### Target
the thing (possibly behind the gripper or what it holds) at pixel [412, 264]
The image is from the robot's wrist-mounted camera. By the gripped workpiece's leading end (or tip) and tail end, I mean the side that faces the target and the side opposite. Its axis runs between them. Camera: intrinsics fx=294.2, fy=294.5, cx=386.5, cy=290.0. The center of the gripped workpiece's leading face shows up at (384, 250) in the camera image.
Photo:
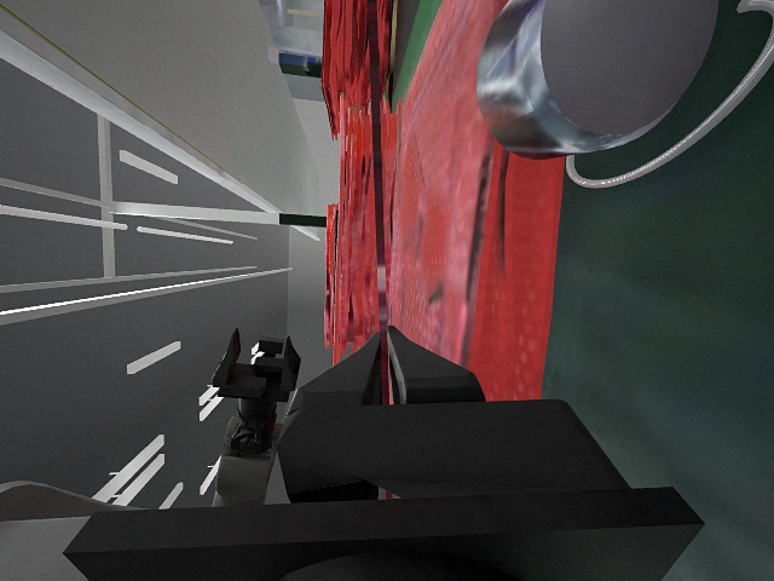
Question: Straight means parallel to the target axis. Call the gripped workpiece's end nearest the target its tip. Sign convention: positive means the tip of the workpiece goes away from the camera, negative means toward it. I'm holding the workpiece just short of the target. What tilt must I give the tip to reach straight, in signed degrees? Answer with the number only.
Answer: 7
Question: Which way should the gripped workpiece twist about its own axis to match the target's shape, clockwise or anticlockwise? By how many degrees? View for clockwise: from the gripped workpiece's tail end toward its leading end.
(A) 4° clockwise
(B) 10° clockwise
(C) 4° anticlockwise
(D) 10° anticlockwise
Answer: C
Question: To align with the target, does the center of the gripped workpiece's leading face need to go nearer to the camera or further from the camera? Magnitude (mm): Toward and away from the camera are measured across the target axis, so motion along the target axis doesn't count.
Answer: Hard to tell from this view: somewhere between 10.0 mm nearer and 7.0 mm further. A closer look or another angle would help.
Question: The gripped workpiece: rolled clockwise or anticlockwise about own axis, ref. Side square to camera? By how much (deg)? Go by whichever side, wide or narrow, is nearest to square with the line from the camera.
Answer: 3° clockwise
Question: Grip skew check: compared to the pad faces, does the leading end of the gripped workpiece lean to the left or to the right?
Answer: right
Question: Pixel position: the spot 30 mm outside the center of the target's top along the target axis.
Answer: (369, 262)
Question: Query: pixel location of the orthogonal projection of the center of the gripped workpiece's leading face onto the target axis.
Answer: (384, 263)
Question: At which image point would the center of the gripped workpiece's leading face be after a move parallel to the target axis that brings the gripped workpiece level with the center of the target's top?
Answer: (412, 251)
